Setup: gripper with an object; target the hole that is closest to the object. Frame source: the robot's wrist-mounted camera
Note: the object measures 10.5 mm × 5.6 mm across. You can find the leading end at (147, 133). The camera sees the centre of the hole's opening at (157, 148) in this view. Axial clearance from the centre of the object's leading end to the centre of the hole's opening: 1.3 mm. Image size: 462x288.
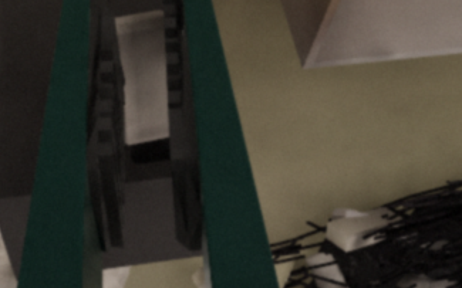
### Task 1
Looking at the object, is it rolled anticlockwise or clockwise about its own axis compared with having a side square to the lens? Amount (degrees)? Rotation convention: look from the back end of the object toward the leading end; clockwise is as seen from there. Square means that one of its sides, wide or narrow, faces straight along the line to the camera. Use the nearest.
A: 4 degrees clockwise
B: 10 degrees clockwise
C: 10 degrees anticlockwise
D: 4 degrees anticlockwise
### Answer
C

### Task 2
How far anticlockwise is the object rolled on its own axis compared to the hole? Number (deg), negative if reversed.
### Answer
7

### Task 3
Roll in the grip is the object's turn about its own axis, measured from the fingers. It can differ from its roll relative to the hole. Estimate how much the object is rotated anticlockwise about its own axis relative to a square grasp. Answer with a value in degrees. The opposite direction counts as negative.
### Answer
11

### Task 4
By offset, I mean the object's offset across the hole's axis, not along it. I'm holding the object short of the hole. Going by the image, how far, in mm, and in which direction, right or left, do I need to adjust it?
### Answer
1.9 mm, right

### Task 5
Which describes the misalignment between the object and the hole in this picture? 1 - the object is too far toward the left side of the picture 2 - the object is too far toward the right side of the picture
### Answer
1

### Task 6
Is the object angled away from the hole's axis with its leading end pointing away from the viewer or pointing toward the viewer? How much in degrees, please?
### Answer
toward, 6 degrees

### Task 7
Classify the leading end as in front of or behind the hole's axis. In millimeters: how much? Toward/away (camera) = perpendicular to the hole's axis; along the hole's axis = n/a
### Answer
behind, 3.2 mm

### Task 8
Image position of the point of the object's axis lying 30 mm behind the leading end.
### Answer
(140, 29)

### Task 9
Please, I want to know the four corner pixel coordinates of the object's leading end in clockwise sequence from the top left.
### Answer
(120, 129), (167, 119), (173, 138), (125, 148)

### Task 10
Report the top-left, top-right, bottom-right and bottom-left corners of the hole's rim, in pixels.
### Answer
(128, 139), (181, 133), (185, 157), (131, 164)

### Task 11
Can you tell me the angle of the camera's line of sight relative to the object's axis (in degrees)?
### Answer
42 degrees

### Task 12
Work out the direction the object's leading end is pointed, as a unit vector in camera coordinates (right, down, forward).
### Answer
[0.01, 0.75, 0.66]

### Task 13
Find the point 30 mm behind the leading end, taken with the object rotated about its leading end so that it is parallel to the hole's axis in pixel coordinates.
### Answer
(139, 39)

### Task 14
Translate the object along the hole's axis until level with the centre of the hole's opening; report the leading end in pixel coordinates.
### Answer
(147, 137)

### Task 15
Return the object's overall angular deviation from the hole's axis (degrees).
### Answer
6 degrees
